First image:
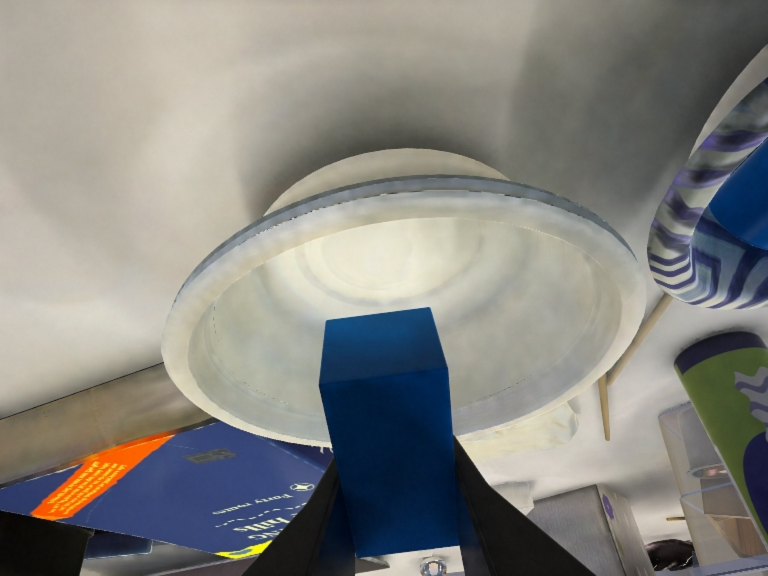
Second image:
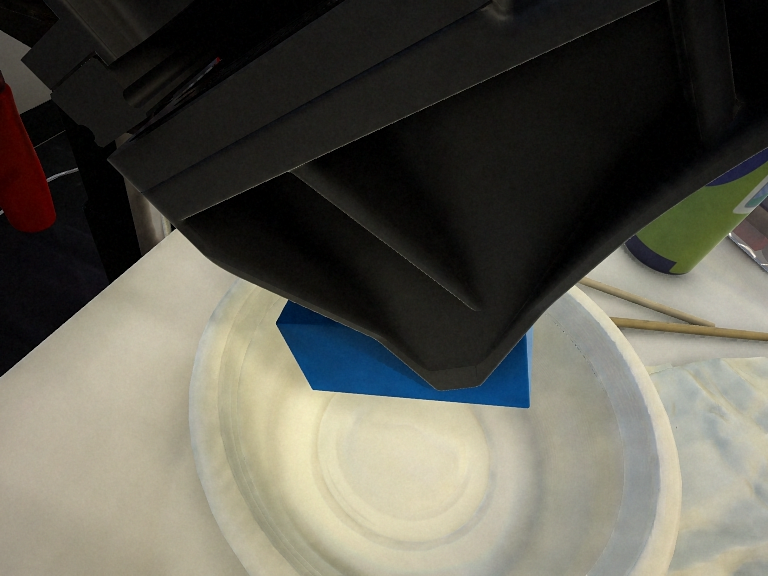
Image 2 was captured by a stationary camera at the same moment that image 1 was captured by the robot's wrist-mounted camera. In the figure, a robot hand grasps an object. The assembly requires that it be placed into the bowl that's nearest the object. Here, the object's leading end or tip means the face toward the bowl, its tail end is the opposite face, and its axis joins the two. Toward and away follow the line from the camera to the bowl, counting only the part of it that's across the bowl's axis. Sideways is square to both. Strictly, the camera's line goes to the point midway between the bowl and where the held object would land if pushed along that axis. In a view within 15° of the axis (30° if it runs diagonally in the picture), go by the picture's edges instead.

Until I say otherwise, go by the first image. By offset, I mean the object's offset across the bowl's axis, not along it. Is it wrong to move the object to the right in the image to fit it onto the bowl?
No
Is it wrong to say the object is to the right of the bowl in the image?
Yes
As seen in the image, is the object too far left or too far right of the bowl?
Too far left
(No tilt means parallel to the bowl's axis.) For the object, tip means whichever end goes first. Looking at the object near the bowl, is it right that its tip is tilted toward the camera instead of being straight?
No
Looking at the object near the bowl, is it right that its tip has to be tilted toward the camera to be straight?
Yes
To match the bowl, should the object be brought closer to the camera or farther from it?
Farther
